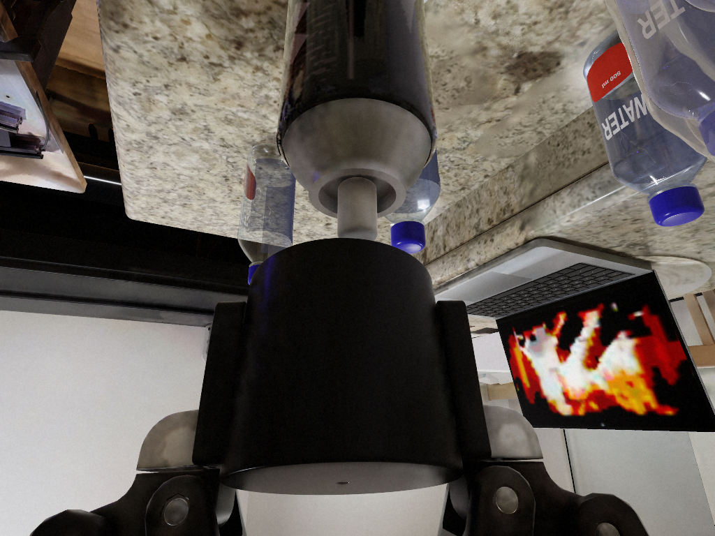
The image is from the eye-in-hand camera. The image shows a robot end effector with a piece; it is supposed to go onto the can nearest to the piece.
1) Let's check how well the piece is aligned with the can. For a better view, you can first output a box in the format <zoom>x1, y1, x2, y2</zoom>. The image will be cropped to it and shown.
<zoom>210, 200, 520, 510</zoom>
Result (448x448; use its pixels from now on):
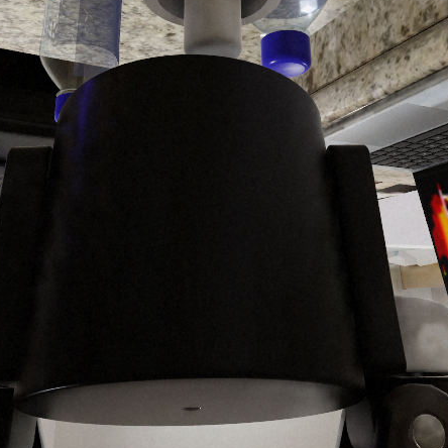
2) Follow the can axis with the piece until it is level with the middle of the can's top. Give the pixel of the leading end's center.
(191, 61)
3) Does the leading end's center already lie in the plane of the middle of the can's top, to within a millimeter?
no
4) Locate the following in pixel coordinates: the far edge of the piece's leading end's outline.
(192, 194)
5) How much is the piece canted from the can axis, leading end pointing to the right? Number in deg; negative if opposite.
-1
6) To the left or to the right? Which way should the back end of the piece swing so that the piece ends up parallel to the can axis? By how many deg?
1° left
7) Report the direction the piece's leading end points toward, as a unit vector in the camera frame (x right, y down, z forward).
[-0.03, -0.81, 0.59]
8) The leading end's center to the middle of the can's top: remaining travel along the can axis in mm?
16.5 mm
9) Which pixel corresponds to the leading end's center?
(190, 137)
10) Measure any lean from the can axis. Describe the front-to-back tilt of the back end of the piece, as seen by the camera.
Leaning toward the camera
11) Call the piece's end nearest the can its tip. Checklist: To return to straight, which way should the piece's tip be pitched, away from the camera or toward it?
The tip should be pitched 15° toward the camera.
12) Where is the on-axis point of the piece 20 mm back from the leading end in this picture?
(191, 232)
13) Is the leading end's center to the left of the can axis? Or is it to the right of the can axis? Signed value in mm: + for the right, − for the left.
-4.5
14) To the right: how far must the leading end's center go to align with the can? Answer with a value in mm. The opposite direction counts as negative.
4.5
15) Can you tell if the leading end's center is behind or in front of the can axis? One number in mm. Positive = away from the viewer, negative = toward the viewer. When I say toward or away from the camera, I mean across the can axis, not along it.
3.2
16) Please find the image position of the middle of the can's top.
(213, 55)
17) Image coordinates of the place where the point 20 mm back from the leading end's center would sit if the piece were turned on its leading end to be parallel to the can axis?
(189, 240)
